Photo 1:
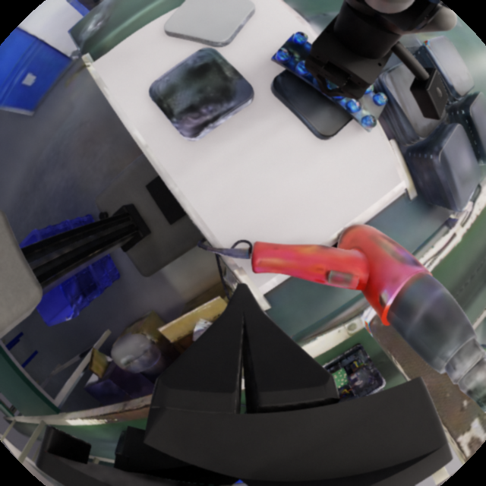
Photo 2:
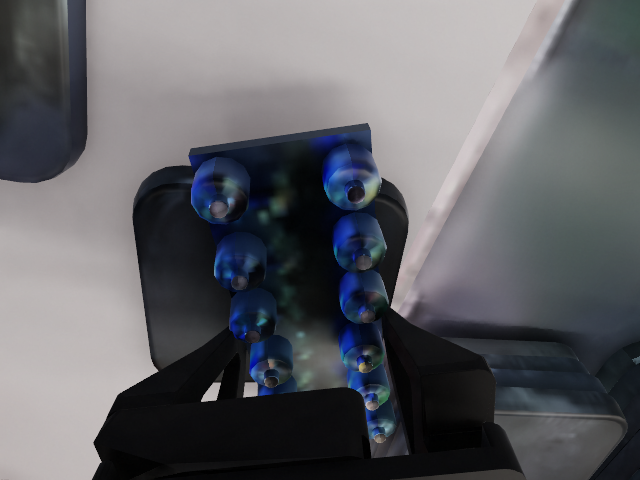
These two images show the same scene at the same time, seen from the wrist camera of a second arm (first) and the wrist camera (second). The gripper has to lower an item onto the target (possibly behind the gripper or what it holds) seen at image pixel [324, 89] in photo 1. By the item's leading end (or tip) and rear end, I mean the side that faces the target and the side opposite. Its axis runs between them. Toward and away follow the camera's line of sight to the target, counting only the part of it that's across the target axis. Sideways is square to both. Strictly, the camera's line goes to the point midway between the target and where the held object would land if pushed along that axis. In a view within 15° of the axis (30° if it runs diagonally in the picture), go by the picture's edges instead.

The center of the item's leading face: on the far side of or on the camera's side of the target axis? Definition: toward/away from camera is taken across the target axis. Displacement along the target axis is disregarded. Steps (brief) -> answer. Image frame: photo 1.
Photo 1: leading end at [332, 80], target at [324, 89]
Photo 2: leading end at [309, 309], target at [271, 299]
Let g be the gap along the axis, d the offset away from photo 1's camera, and s the offset to the right in photo 1
s ≈ -0.5 mm
In photo 1 it looks 19.1 mm out along the axis: 0.56 g + 0.83 d = 19.1
In photo 2 it looks 4.7 mm out along the axis: 0.65 g - 0.04 d + 0.76 s = 4.7
Solving: g = 8.9 mm, d = 17.0 mm
Answer: Far side
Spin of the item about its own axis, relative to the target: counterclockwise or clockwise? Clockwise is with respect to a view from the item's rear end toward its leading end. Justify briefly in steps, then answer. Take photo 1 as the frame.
Across its leading end, its midline runs from [282, 46] to [376, 118]
Matched to the target, that would run from [289, 40] to [370, 125]
So it's rolled about 12° counterclockwise
Answer: Counterclockwise
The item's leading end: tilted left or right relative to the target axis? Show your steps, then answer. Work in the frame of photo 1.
Leading end at [332, 80]
10 mm back along its center line: [335, 77]
If it were straight, that would be at [335, 77]
The difference has a component of 0.3 px right
At about 0.74 px/mm, that's 0.3 / 0.74 = 0.4 mm
Its rear end leans asin(0.4 / 10) = 2° that way, so its leading end points left
Answer: Left
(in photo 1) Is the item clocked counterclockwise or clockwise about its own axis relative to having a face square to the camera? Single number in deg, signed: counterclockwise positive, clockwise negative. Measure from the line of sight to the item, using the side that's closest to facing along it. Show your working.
Across its leading end, its midline runs from [282, 46] to [376, 118]
Square to the camera, that would run from [287, 42] to [372, 123]
So it's rolled about 9° counterclockwise
Answer: 9
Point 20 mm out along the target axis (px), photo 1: [329, 83]
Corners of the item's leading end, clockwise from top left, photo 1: [292, 35], [383, 105], [368, 132], [270, 59]
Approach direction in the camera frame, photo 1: [-0.01, -0.26, 0.97]
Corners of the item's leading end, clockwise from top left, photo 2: [190, 148], [367, 122], [384, 410], [273, 426]
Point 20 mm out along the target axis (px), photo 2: [272, 330]
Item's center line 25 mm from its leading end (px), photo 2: [314, 352]
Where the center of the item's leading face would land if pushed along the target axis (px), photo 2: [308, 296]
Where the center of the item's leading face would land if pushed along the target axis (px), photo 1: [330, 82]
